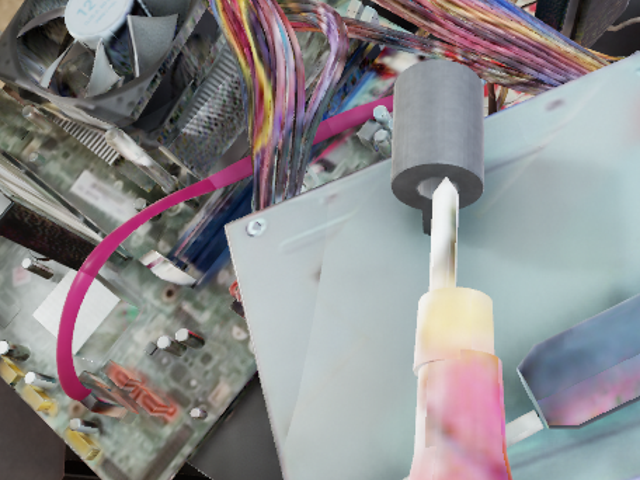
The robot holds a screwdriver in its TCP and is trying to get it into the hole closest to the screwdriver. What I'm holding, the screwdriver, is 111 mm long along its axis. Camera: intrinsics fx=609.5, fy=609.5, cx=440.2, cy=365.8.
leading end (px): (446, 176)
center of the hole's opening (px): (437, 189)
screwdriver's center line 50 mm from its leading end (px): (439, 391)
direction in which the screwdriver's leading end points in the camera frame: [0.03, -0.94, 0.34]
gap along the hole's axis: 2 mm
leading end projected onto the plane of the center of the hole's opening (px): (446, 167)
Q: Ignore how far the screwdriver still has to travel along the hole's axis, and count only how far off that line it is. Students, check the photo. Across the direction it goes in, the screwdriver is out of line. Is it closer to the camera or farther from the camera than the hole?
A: Closer
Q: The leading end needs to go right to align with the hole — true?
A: no
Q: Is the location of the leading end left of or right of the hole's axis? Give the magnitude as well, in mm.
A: right, 2 mm
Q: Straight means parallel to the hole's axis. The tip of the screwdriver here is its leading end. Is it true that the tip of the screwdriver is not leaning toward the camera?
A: Yes
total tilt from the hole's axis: 6°
